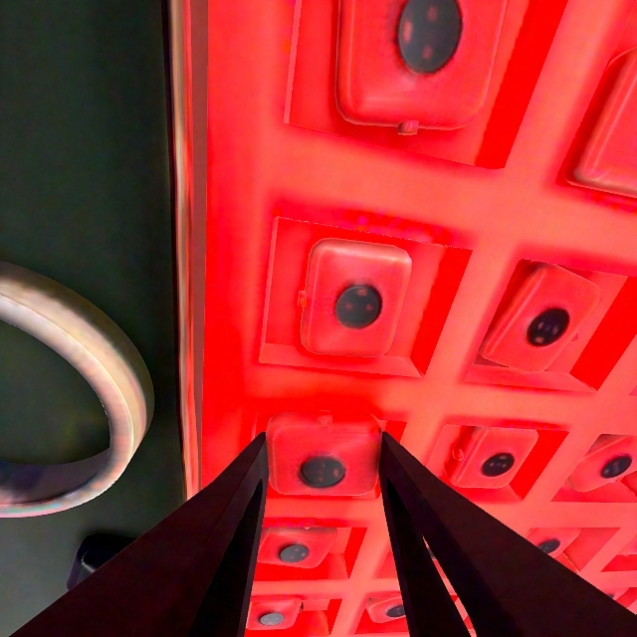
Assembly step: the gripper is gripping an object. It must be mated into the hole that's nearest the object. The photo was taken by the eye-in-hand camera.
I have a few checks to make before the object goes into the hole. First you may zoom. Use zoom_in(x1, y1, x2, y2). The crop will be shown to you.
zoom_in(180, 220, 510, 550)
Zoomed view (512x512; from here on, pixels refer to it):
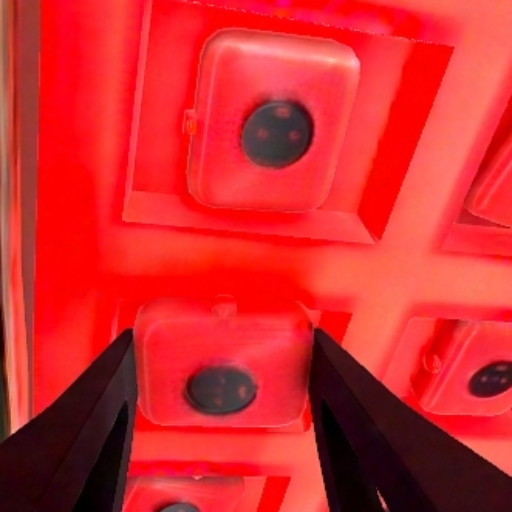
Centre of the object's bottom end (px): (222, 350)
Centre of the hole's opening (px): (222, 372)
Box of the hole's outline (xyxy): [100, 296, 354, 432]
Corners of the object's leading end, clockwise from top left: (135, 293), (312, 294), (300, 400), (142, 399)
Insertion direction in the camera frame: [-0.10, -0.41, 0.91]
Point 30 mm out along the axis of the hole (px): (238, 497)
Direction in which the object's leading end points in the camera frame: [0.00, -0.37, 0.93]
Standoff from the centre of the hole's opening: 5.0 mm
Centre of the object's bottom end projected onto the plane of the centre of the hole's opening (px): (220, 334)
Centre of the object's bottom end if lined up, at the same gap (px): (224, 389)
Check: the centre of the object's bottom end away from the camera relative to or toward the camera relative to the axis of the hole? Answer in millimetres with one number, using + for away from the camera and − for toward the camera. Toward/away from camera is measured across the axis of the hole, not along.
-14.1
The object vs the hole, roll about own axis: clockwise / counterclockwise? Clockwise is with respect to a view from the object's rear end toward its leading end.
Counterclockwise
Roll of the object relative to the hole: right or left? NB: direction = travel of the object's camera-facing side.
Left
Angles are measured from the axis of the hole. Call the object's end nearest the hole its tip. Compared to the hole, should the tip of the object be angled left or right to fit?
Left.
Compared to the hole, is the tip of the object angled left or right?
Right.
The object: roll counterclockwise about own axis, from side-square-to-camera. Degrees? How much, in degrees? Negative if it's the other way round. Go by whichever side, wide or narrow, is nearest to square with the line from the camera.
-1.8
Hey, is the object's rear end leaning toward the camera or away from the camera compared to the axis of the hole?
Toward
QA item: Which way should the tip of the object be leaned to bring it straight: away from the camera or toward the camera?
The tip should be leaned 3.1° toward the camera.
